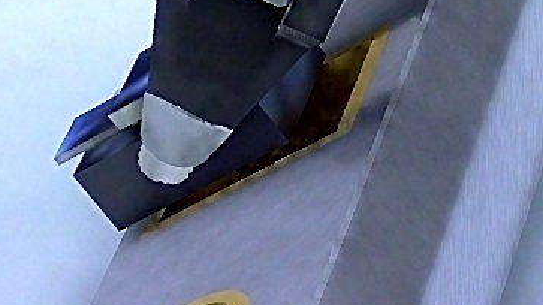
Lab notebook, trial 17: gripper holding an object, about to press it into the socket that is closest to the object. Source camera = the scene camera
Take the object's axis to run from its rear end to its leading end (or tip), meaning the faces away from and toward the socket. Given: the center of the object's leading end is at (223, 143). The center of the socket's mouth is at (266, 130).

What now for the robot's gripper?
Shift the object 5 mm right and 2 mm toward the camera. Then guide it straight in.
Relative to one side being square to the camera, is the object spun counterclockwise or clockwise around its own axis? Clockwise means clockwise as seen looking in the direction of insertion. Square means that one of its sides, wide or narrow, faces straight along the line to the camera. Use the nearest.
clockwise
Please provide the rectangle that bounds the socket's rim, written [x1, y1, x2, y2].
[158, 37, 374, 222]
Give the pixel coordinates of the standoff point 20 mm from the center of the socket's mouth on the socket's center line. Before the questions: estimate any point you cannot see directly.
(163, 3)
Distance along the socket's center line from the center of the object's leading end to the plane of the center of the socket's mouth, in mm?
2 mm
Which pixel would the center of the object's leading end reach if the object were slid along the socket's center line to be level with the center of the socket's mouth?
(231, 153)
